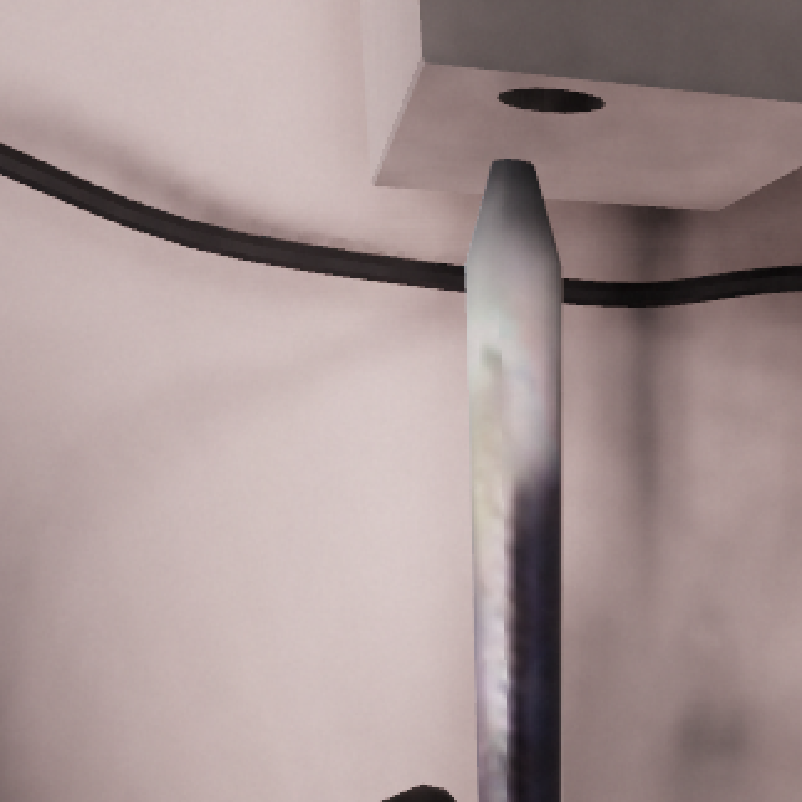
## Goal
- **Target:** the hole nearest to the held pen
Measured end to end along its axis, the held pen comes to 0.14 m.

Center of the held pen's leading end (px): [512, 164]
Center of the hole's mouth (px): [551, 101]
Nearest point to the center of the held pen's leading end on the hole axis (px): [552, 163]
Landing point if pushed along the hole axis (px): [511, 101]

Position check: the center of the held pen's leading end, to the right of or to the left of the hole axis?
Left

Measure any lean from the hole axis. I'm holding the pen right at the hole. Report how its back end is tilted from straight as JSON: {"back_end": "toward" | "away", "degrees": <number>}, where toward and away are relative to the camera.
{"back_end": "toward", "degrees": 6}

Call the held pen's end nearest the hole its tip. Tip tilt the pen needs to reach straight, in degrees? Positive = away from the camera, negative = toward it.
-6°
